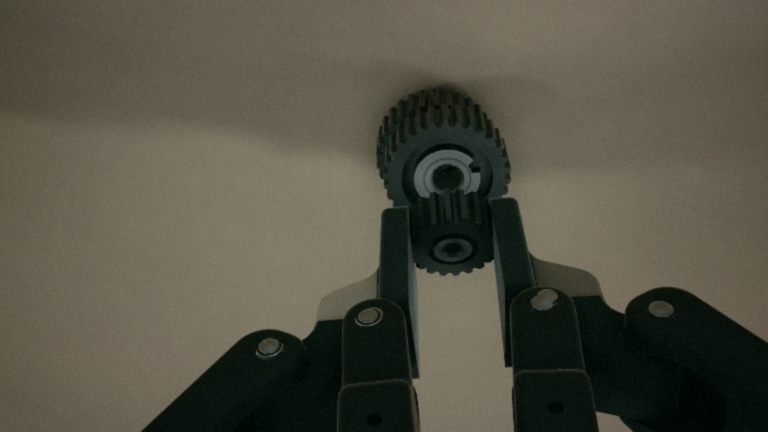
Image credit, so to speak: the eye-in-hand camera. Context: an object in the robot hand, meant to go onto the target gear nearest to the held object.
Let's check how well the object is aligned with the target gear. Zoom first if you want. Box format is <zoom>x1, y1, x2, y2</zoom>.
<zoom>310, 100, 570, 360</zoom>
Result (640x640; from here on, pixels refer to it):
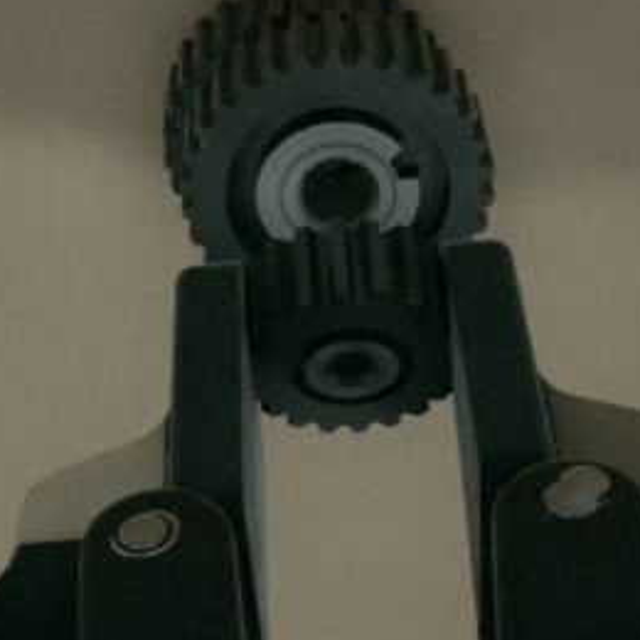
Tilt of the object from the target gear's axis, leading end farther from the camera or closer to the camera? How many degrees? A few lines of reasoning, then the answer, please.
If it were straight, the object would be seen about 32° from end-on
It's seen about 51° from end-on
Its rear end leans 51 - 32 = 19° farther from the camera, so its leading end points closer to the camera
Answer: 19° closer
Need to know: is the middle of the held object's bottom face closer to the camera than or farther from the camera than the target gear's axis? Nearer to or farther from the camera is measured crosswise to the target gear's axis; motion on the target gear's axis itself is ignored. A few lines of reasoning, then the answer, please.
Leading end at (345, 291), target gear at (337, 194)
Gap along the axis ≈ 13.4 mm
Pushed straight on, it lands at (339, 222)
Its miss has a component of 28.0 px farther from the camera
Scale that way ≈ 8.34 px/mm
Offset = 28.0 / 8.34 = 3.4 mm
Answer: farther
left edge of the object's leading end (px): (232, 301)
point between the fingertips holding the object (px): (350, 332)
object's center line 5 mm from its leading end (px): (348, 330)
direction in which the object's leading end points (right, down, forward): [-0.02, -0.77, 0.64]
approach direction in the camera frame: [0.02, -0.53, 0.85]
